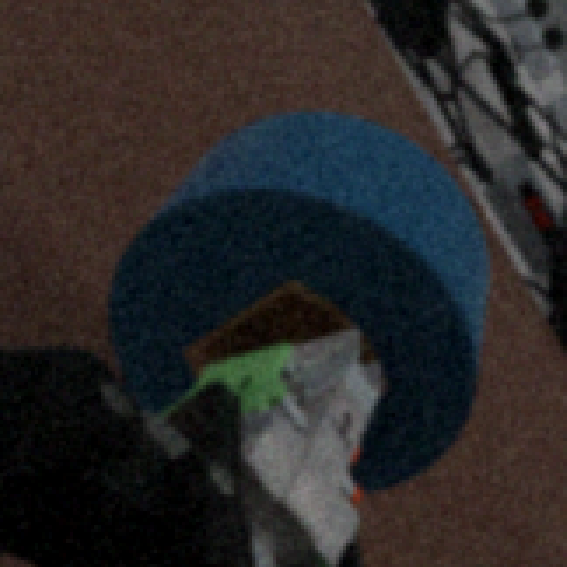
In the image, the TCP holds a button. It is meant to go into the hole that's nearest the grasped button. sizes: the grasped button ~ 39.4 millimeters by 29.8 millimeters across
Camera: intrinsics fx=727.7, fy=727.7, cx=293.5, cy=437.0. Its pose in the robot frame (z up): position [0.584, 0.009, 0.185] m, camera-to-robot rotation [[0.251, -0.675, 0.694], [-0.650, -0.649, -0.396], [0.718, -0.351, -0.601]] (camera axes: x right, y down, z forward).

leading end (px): (309, 361)
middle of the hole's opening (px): (283, 370)
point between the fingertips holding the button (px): (246, 477)
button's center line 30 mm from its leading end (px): (257, 457)
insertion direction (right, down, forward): [0.25, -0.67, 0.69]
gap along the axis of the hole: 9 mm
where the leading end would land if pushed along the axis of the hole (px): (318, 339)
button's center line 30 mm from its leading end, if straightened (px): (273, 453)
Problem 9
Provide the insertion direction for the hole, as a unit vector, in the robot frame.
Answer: [1.00, 0.00, 0.00]
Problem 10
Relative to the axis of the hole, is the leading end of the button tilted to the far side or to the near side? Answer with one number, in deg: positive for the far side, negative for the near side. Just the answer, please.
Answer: -6
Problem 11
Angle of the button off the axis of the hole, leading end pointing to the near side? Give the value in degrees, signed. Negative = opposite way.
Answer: +6
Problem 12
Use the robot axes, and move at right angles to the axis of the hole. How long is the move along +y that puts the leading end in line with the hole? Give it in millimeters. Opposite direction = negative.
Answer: -2
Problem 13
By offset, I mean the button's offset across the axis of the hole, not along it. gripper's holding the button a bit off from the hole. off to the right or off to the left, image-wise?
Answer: to the right
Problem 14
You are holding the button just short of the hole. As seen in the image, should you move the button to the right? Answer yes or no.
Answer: No
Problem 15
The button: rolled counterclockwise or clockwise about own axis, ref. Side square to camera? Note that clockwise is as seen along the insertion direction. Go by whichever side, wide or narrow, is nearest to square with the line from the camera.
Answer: clockwise
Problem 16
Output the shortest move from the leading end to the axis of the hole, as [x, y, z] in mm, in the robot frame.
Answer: [0.0, -2.3, -13.6]
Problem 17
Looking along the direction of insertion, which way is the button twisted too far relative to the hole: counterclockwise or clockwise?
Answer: clockwise
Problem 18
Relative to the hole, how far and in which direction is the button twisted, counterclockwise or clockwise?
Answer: It's twisted 9° clockwise.
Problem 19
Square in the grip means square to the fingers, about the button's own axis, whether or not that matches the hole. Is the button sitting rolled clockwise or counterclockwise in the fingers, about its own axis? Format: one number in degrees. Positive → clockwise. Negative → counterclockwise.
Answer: +7
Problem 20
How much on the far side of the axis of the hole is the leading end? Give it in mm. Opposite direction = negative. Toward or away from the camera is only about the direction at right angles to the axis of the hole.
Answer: -13
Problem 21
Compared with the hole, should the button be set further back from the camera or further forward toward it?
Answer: Further back
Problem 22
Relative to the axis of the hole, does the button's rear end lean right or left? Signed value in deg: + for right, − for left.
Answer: -5
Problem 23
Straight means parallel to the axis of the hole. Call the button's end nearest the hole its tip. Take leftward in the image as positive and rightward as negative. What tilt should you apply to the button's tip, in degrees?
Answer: 5°
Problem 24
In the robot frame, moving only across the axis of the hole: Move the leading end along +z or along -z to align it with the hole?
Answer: -z
